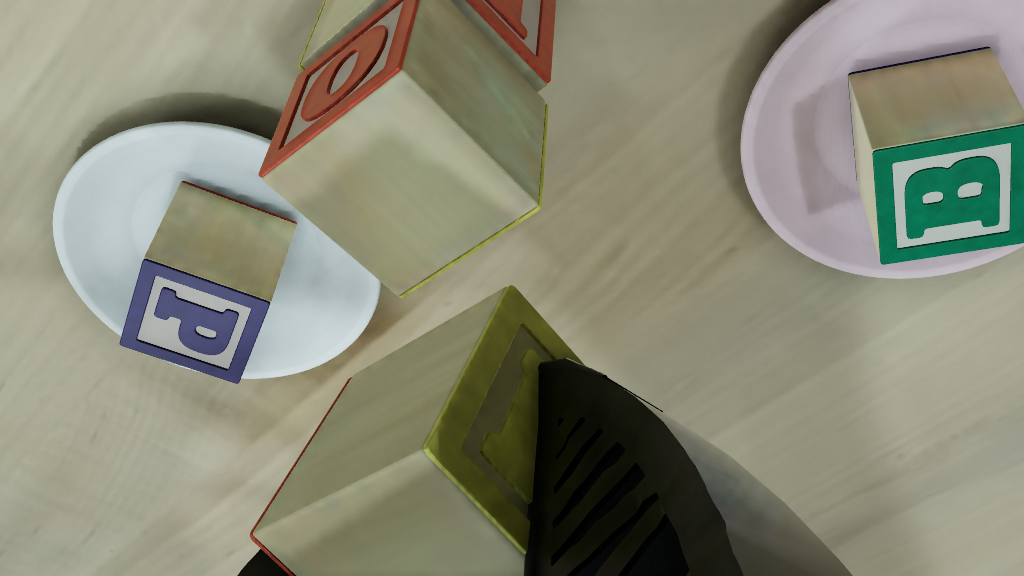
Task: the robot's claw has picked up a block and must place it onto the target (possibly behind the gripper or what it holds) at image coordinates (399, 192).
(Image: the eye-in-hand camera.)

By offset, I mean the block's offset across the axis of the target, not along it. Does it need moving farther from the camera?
No.
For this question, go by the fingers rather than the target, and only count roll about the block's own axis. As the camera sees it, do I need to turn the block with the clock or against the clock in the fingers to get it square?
with
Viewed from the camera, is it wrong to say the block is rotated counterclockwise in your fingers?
No
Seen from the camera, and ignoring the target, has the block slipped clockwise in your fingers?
No
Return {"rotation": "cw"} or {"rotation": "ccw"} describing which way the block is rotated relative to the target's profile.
{"rotation": "ccw"}
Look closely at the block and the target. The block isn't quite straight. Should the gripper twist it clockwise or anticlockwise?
clockwise
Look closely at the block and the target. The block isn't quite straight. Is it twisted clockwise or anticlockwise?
anticlockwise
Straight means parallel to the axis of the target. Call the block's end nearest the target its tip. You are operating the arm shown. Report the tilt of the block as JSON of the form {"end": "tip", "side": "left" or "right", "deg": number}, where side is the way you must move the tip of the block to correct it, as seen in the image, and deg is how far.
{"end": "tip", "side": "left", "deg": 14}
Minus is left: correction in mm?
-18.2 mm
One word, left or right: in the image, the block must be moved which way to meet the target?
left
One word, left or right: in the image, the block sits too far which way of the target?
right
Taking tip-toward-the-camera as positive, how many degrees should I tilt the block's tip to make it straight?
2 degrees
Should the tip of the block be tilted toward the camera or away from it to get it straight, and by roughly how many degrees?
Toward the camera, 2°
